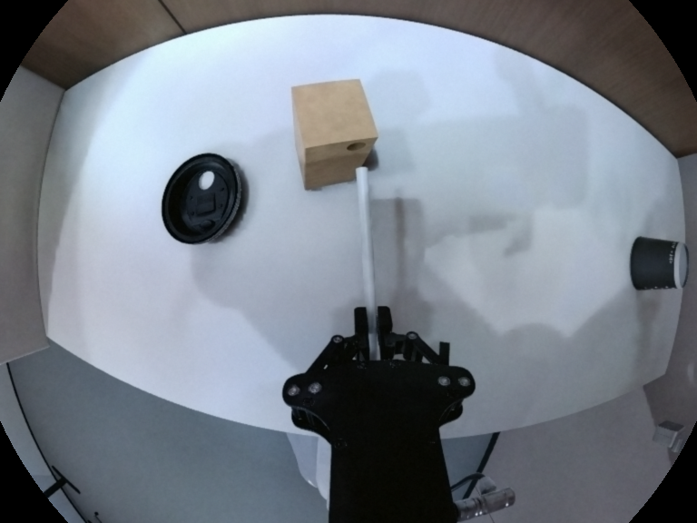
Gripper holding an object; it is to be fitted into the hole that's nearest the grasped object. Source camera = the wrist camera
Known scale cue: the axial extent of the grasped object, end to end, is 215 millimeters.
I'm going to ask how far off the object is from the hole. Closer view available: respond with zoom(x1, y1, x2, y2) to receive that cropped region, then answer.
zoom(300, 100, 400, 200)
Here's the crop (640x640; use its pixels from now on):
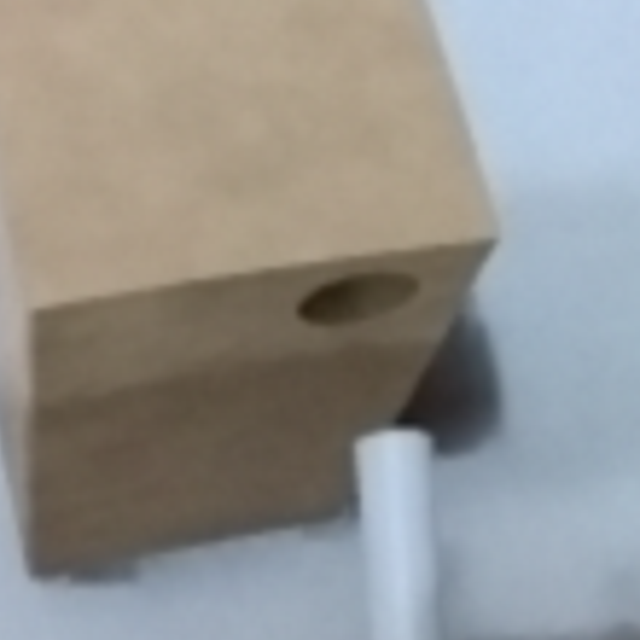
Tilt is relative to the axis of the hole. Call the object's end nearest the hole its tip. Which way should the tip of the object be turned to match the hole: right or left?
Left
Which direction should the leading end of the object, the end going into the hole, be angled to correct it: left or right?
left
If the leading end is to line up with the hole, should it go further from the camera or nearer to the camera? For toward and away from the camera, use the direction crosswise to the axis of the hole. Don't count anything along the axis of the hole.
nearer
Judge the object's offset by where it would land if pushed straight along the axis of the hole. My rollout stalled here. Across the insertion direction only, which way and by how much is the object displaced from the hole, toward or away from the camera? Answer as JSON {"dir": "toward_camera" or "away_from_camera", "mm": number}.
{"dir": "away_from_camera", "mm": 6.5}
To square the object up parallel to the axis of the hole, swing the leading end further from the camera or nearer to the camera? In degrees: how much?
further, 3.3°
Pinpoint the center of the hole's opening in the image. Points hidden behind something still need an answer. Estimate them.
[357, 299]
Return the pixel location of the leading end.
[393, 440]
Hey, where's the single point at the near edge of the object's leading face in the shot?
[391, 431]
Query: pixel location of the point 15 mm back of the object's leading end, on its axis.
[403, 586]
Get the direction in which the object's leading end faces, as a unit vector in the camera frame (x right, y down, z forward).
[-0.06, -0.99, -0.10]
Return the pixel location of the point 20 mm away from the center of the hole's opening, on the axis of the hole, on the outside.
[408, 484]
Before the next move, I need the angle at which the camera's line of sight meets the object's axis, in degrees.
76.1°
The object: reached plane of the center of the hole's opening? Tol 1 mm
no
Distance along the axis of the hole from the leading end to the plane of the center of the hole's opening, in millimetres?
13.4 mm
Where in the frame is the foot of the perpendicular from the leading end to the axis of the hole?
[391, 420]
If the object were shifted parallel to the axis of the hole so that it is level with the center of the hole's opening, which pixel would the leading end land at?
[361, 322]
